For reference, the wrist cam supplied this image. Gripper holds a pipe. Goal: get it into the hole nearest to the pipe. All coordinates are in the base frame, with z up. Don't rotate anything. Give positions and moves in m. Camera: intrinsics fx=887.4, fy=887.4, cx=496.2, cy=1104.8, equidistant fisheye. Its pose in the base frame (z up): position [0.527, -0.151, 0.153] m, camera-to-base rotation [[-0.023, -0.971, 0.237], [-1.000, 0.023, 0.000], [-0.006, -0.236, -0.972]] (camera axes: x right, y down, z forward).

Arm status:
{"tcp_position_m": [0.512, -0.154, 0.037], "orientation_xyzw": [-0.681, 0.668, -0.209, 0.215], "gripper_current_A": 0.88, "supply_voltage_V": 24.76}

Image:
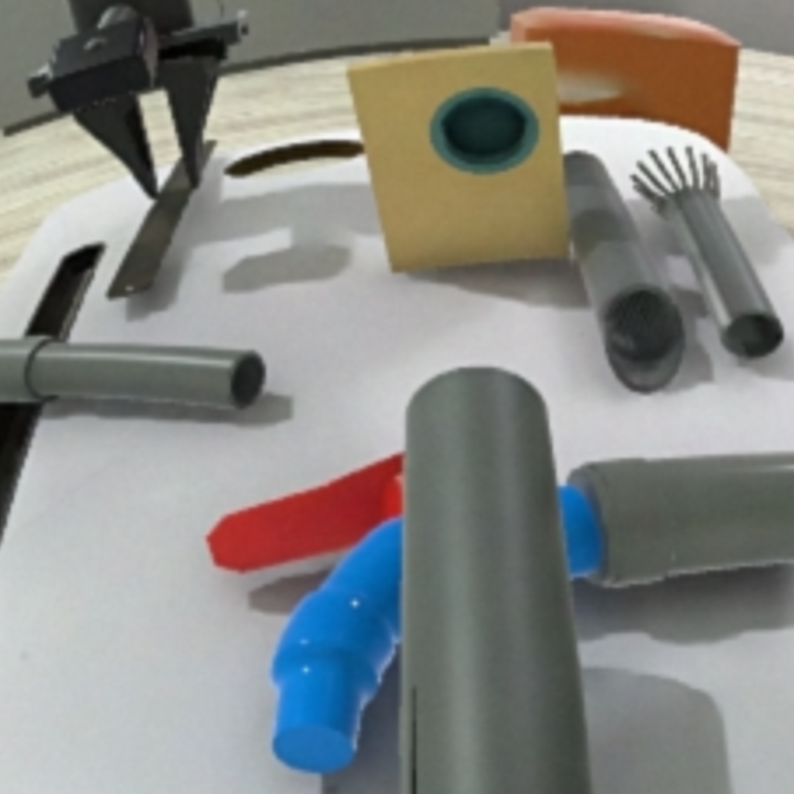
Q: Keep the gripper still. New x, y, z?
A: [0.512, -0.154, 0.037]
